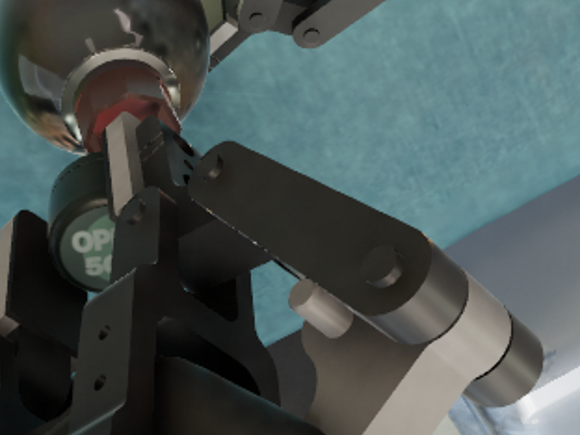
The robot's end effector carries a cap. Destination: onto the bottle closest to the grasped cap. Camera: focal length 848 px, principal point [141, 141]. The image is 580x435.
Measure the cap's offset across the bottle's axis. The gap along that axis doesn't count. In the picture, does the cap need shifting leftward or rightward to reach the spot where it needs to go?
It needs shifting rightward.
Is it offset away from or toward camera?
Away
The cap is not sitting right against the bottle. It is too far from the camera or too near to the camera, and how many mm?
Too far from the camera, by 11.0 mm.
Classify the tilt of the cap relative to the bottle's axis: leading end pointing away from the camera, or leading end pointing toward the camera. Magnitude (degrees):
Away, 1 degree
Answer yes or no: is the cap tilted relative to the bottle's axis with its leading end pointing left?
No
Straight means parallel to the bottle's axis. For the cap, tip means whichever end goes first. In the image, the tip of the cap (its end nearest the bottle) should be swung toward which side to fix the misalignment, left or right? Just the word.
left
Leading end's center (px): [109, 201]
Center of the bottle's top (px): [132, 136]
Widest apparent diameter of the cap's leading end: 121 px
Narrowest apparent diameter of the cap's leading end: 99 px
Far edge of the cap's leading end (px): [124, 247]
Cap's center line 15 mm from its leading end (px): [112, 238]
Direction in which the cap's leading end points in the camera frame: [-0.08, -0.51, 0.86]
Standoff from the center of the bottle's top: 7.9 mm
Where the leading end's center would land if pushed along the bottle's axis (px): [105, 183]
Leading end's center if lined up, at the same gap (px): [138, 153]
